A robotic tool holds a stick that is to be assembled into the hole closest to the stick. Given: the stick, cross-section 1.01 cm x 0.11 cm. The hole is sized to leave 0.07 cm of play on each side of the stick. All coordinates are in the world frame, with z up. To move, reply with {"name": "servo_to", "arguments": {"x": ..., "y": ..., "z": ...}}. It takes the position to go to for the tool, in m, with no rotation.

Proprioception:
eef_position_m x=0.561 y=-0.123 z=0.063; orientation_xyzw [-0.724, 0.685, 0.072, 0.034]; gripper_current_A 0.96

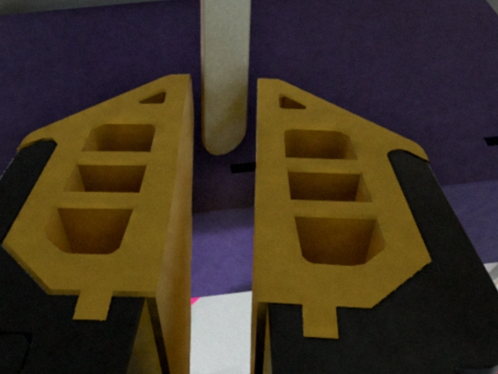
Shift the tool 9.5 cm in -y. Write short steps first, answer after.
Now at x=0.561 y=-0.123 z=0.063
Move by x=0.000 y=-0.095 z=0.000
x: 0.561 + 0.000 = 0.561
y: -0.123 - 0.095 = -0.218
z: 0.063 + 0.000 = 0.063
Answer: {"name": "servo_to", "arguments": {"x": 0.561, "y": -0.218, "z": 0.063}}
